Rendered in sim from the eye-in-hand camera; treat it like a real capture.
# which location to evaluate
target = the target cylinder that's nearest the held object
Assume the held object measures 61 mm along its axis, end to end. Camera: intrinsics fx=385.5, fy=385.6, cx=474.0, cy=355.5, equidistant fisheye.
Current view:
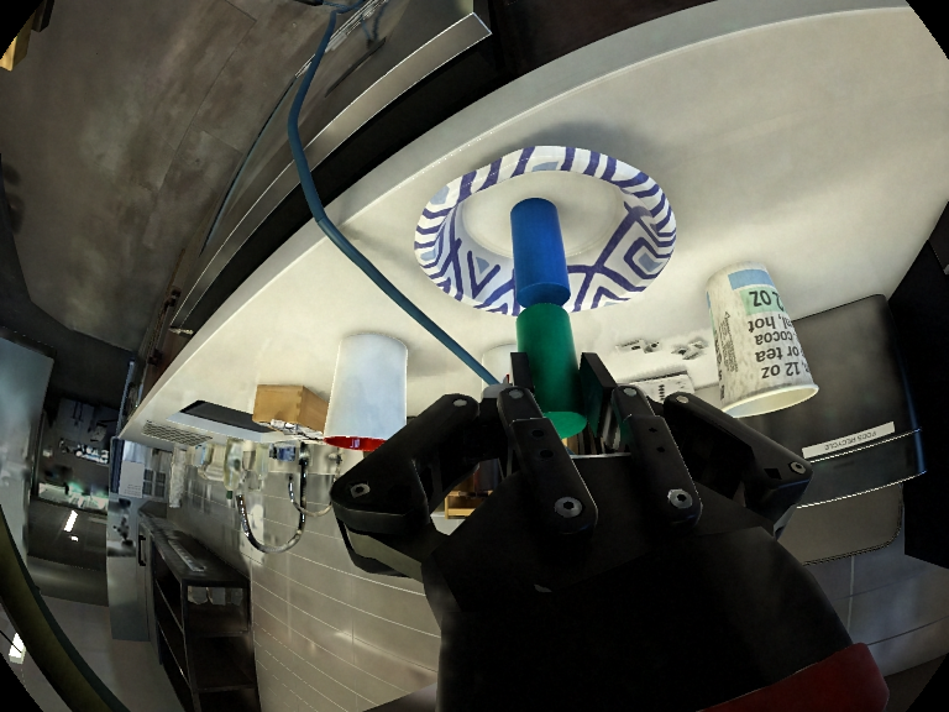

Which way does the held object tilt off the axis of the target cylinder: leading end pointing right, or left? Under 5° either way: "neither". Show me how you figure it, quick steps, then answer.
Leading end at (542, 321)
50 mm back along its center line: (552, 405)
If it were straight, that would be at (549, 416)
The difference has a component of 3.9 px right
At about 2.18 px/mm, that's 3.9 / 2.18 = 1.8 mm
Its tail end leans asin(1.8 / 50) = 2° that way, so its leading end points left
So: neither

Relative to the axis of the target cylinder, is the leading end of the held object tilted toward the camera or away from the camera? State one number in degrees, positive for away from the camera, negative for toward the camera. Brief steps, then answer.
If it were straight, the held object would be seen about 64° from end-on
It's seen about 48° from end-on
Its tail end leans 64 - 48 = 16° toward the camera, so its leading end points away from the camera
So: 16

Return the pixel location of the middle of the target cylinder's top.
(543, 298)

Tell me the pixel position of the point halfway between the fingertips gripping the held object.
(550, 372)

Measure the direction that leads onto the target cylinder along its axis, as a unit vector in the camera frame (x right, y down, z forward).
[0.00, -0.93, 0.37]

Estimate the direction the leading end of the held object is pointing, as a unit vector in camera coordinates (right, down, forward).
[0.02, -0.80, 0.60]

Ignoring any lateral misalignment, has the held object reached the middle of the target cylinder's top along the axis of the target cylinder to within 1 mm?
No

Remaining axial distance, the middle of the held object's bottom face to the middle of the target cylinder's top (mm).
12.5 mm

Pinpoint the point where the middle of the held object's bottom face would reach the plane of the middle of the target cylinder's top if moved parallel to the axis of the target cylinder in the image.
(540, 300)
